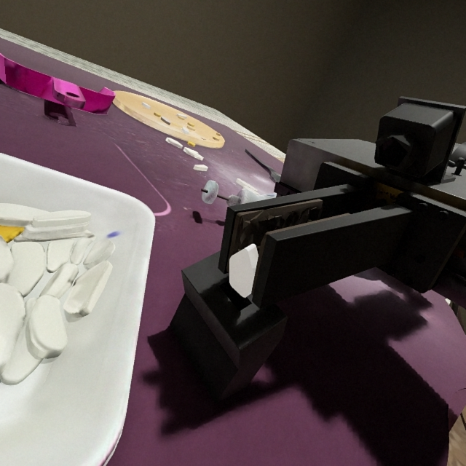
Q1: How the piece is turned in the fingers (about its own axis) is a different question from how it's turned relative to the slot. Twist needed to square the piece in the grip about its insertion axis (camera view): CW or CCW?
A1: CW

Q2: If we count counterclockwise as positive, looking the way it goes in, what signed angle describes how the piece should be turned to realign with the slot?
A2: -9°

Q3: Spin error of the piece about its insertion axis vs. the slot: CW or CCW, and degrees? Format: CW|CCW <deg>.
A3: CCW 9

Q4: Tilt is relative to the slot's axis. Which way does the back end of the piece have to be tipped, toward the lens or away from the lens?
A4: Toward the lens

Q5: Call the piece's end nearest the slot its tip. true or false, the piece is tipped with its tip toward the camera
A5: true

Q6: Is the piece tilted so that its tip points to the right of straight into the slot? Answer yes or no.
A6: no

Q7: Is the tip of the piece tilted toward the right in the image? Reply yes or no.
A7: no

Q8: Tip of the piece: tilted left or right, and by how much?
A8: Left by 6°

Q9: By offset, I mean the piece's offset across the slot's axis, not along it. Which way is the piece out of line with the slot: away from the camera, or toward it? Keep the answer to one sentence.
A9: It is out of line toward the camera.

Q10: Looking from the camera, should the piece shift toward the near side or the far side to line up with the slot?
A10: Far side

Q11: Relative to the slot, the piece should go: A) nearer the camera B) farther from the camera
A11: B

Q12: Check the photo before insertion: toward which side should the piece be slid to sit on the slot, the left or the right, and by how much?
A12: The left, 2 mm
